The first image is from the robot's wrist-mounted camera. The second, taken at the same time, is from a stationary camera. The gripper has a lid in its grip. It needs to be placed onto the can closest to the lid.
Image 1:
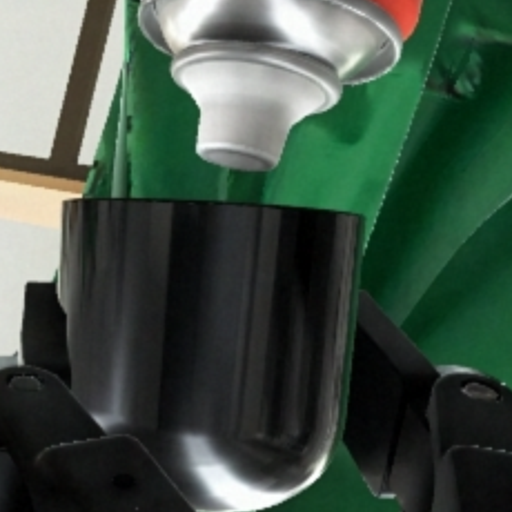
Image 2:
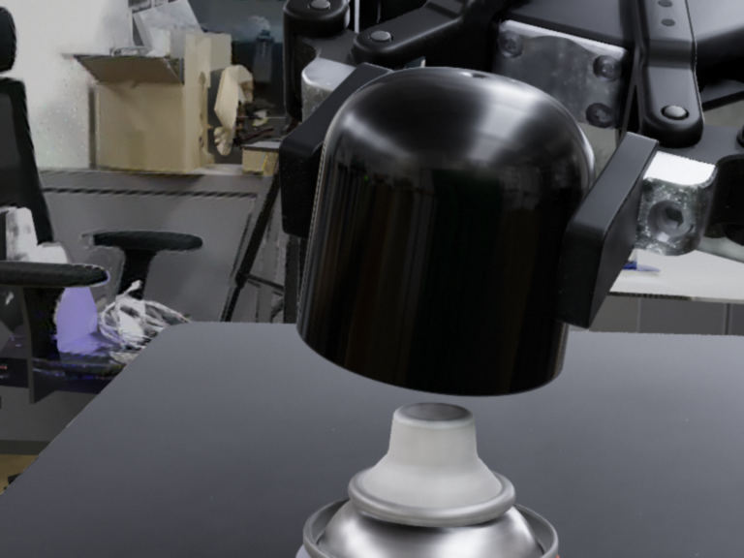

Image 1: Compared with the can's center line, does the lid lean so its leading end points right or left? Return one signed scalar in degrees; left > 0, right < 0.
9
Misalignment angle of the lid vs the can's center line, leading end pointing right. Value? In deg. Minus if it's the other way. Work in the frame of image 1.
-9
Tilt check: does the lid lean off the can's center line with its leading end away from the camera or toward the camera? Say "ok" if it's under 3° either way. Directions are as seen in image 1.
toward
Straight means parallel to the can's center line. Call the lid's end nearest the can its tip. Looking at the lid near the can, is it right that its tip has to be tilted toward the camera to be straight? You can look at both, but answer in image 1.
No
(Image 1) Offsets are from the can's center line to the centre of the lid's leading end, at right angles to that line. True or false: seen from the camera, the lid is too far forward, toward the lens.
True
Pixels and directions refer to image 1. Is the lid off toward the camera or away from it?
toward
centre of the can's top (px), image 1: (235, 161)
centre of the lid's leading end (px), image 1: (208, 209)
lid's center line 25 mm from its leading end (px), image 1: (198, 346)
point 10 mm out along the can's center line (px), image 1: (223, 211)
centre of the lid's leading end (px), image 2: (429, 340)
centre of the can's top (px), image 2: (433, 411)
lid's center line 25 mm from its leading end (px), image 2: (449, 220)
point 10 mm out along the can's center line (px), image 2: (435, 360)
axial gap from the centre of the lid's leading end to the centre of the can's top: 12.0 mm
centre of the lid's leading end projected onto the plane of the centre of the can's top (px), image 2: (427, 398)
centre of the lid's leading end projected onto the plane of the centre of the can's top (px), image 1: (223, 145)
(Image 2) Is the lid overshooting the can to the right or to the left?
left
